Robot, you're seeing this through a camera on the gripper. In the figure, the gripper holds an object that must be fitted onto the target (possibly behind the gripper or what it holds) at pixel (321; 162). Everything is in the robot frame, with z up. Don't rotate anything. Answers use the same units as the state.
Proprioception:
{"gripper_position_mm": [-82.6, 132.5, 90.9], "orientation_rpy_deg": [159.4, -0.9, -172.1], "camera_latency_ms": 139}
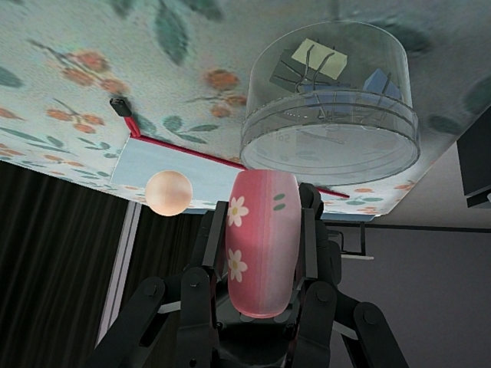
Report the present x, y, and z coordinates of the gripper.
[-82.6, 132.5, 90.9]
